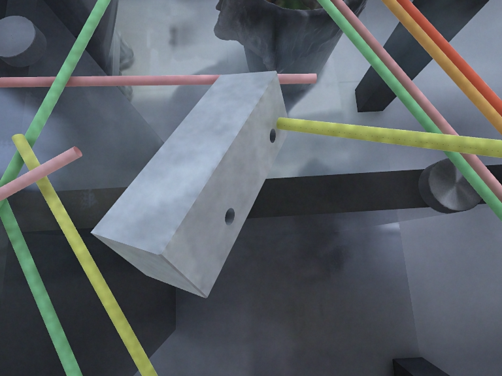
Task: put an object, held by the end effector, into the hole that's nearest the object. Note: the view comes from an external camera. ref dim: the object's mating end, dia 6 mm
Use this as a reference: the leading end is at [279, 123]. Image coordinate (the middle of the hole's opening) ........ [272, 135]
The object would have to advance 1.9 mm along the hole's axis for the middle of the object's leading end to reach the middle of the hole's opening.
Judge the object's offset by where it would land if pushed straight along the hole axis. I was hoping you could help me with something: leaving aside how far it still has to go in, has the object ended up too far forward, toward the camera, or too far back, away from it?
back
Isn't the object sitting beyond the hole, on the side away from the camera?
Yes
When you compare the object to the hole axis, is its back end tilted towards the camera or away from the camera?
towards
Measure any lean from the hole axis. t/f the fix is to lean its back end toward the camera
false
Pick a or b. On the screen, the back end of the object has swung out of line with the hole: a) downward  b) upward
a
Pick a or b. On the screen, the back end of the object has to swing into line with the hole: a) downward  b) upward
b
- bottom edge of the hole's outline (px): [272, 143]
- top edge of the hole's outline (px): [273, 128]
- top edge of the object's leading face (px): [280, 117]
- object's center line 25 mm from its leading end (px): [327, 128]
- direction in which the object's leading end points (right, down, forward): [-0.83, -0.22, 0.51]
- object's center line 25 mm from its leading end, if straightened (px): [329, 124]
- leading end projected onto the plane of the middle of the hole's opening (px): [275, 123]
